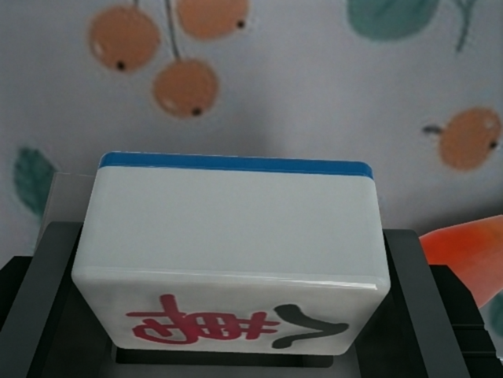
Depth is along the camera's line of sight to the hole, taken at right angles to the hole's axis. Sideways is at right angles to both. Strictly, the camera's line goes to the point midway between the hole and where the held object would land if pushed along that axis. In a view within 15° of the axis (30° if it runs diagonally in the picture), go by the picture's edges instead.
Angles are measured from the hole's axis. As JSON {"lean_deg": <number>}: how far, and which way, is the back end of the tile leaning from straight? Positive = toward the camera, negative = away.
{"lean_deg": 5}

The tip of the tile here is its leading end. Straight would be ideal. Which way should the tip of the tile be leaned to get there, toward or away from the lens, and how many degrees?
Toward the lens, 5°

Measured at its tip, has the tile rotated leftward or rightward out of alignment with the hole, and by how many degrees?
Rightward, 9°

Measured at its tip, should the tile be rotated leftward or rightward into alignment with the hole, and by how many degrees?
Leftward, 9°

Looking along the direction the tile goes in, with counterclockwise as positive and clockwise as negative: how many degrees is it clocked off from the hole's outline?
-3°

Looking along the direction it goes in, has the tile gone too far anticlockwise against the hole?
No

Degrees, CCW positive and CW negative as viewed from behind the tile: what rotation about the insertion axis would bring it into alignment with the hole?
3°
